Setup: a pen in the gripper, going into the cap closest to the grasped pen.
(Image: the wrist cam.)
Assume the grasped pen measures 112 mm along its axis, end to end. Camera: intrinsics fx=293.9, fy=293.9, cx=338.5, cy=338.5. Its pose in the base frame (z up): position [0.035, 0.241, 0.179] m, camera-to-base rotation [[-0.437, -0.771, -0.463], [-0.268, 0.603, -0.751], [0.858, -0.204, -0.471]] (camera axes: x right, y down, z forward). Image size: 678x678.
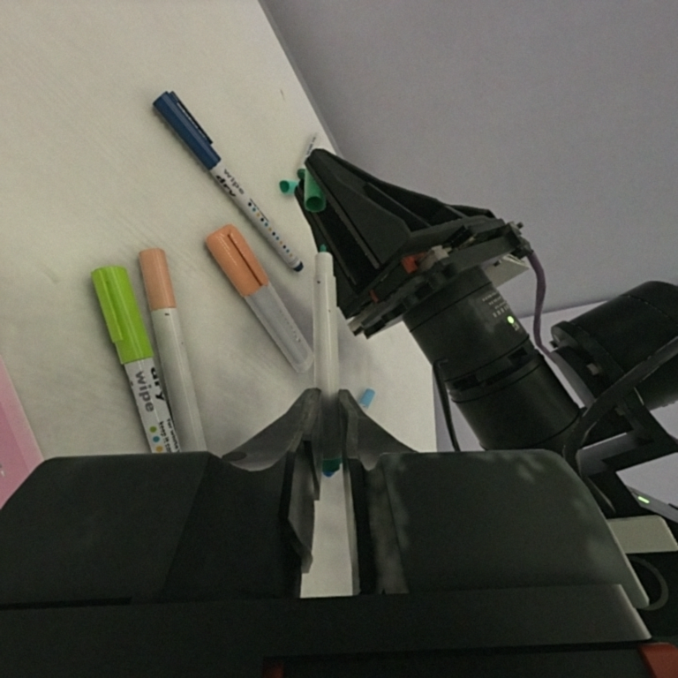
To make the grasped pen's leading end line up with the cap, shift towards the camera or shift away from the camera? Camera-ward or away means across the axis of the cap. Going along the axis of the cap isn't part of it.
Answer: Towards
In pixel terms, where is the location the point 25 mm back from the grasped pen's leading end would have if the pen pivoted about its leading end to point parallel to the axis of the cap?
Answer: [323, 283]
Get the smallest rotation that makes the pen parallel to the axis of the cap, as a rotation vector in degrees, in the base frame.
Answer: [6, 5, -14]
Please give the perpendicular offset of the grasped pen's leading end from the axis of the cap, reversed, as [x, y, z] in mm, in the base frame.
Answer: [3.2, 2.0, -2.5]
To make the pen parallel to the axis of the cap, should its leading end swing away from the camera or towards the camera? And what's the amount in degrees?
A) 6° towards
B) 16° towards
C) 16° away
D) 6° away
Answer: C
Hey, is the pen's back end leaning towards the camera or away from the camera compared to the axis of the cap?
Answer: Away
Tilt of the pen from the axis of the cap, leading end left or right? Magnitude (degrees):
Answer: 1° left
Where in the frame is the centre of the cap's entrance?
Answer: [314, 204]
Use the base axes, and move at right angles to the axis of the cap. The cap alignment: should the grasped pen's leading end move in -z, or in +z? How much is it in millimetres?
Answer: 2.5 mm -z
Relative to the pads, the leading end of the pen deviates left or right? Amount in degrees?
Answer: 0°
